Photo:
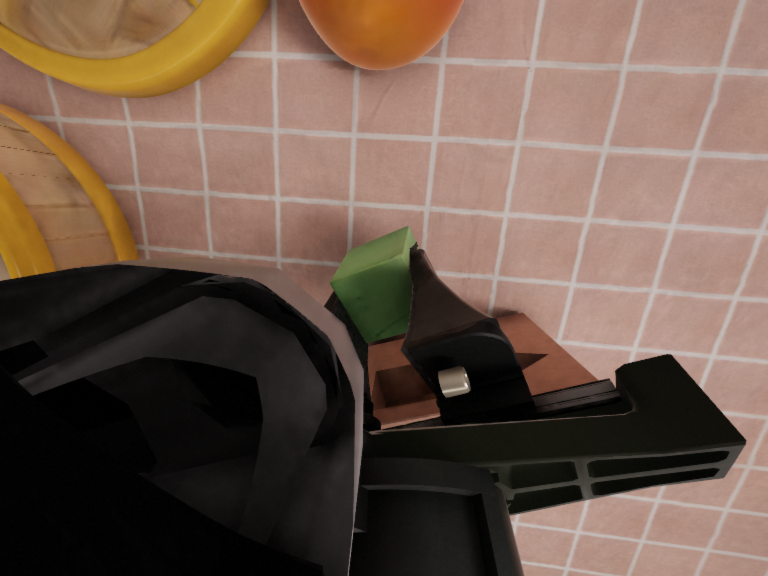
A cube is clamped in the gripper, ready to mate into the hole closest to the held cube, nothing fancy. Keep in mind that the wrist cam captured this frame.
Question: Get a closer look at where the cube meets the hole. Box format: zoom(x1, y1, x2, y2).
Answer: zoom(300, 150, 610, 460)
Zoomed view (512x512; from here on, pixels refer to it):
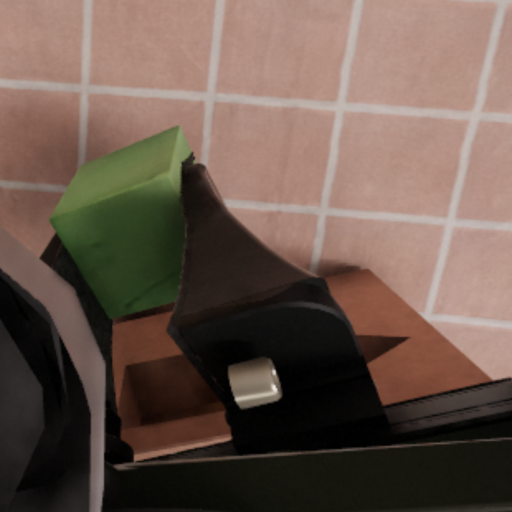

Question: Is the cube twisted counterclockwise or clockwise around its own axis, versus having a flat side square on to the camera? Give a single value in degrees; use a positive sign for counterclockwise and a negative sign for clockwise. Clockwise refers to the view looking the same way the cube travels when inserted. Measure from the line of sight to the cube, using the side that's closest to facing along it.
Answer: -22

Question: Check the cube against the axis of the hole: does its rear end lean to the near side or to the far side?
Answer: near side

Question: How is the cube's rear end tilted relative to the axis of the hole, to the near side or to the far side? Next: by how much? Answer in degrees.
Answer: near side, 13°

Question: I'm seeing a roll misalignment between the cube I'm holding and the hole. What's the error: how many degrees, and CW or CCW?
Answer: 11° CW

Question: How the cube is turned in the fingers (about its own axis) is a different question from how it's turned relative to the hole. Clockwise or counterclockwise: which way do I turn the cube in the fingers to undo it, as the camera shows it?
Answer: counterclockwise

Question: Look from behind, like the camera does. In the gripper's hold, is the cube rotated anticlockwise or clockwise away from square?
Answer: It's rotated clockwise by 4 degrees.

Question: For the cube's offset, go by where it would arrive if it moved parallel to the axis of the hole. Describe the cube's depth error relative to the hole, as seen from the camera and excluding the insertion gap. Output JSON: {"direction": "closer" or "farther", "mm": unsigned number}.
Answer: {"direction": "farther", "mm": 2}

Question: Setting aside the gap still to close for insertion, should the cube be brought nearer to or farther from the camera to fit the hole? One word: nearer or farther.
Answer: nearer
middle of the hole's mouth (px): (174, 384)
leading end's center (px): (169, 268)
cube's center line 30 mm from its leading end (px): (123, 184)
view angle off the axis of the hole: 60°
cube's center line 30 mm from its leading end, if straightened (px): (143, 170)
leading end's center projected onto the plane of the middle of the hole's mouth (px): (198, 373)
